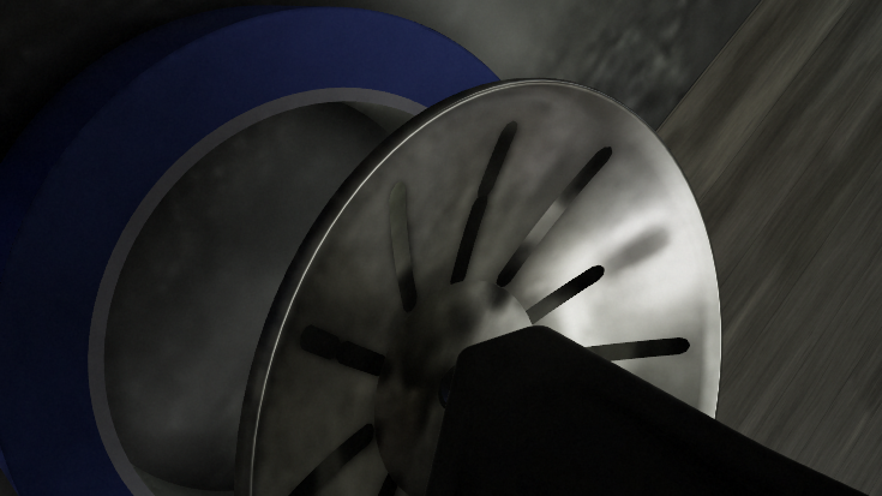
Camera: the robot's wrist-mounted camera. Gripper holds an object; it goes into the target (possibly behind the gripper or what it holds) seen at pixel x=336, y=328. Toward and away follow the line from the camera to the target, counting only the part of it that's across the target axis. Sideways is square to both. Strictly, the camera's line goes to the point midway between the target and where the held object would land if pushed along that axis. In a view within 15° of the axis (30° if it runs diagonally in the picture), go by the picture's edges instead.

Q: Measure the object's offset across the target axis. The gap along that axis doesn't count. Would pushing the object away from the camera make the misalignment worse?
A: No
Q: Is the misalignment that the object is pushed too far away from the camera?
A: No
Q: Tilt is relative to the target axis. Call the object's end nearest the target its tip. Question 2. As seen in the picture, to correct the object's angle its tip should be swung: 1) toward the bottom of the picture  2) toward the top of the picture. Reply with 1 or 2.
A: 2
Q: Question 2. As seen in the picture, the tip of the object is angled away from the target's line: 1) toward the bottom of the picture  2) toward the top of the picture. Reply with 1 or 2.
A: 1
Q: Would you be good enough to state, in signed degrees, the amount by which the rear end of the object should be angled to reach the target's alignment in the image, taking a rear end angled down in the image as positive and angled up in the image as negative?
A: +7°
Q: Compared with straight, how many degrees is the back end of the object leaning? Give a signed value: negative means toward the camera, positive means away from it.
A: +2°
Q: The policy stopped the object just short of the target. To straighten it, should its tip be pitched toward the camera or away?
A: Its tip should be pitched away from the camera.
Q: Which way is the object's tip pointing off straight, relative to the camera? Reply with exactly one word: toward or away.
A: toward
